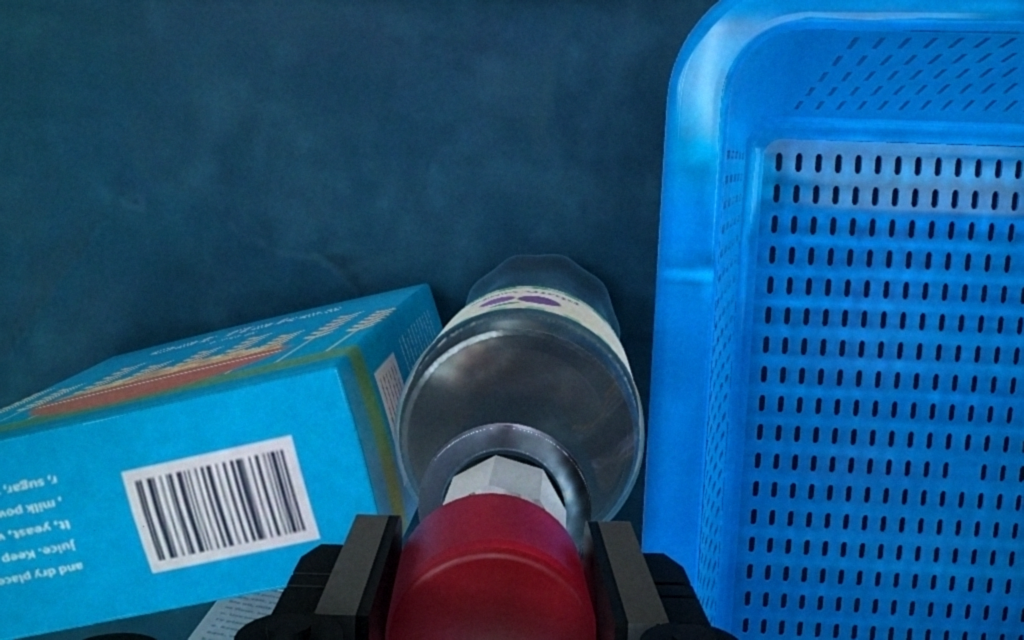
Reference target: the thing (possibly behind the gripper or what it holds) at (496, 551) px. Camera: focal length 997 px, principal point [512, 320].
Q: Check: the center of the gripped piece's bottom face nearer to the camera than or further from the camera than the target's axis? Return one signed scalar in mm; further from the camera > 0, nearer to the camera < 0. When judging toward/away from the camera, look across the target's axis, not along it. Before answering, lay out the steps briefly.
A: Leading end at [489, 582], target at [496, 551]
Gap along the axis ≈ 17.5 mm
Pushed straight on, it lands at [498, 540]
Its miss has a component of 10.7 px nearer to the camera
Scale that way ≈ 5.4 px/mm
Offset = 10.7 / 5.4 = 2.0 mm
So: -2.0
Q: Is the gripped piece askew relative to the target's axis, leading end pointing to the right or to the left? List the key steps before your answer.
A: Leading end at [489, 582]
10 mm back along its center line: [490, 611]
If it were straight, that would be at [484, 611]
The difference has a component of 6.3 px to the right
At about 6.76 px/mm, that's 6.3 / 6.76 = 0.9 mm
Its back end leans asin(0.9 / 10) = 5° that way, so its leading end points to the left
So: left
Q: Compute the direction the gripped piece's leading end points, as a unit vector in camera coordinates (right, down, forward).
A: [-0.03, -0.16, 0.99]
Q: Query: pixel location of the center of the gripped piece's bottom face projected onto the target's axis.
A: [487, 594]
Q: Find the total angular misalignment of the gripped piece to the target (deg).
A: 5°
